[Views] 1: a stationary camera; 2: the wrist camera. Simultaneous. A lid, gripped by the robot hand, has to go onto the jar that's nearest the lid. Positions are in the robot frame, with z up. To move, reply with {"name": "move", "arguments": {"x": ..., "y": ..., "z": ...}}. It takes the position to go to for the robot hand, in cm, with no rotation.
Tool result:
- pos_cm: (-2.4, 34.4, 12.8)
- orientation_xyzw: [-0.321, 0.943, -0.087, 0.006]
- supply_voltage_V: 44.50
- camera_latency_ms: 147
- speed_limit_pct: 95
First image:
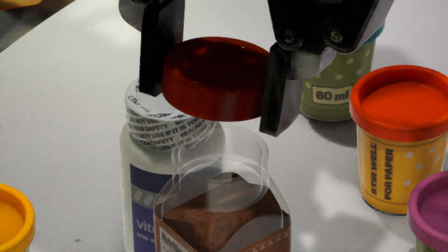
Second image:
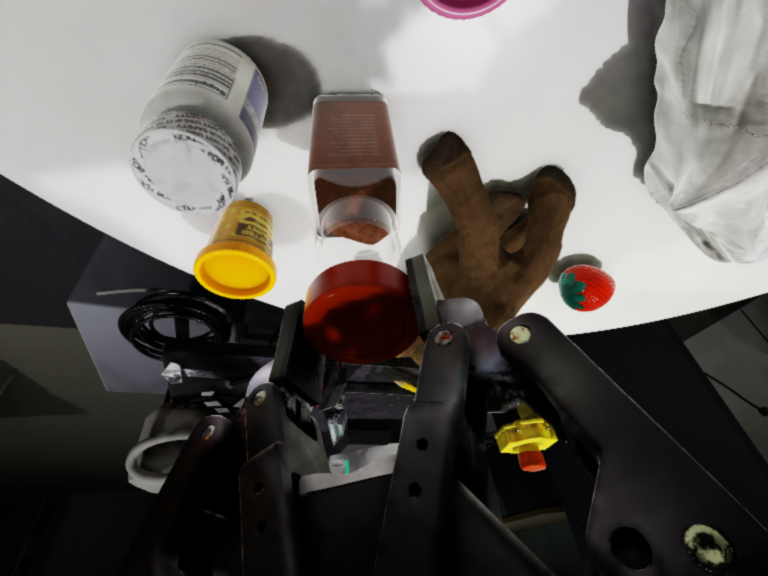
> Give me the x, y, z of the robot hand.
(-2.4, 34.4, 12.8)
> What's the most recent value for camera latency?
147 ms
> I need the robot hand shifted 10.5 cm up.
{"name": "move", "arguments": {"x": -2.4, "y": 34.4, "z": 23.3}}
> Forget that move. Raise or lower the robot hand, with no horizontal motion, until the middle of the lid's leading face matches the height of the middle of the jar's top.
{"name": "move", "arguments": {"x": -2.4, "y": 34.4, "z": 9.9}}
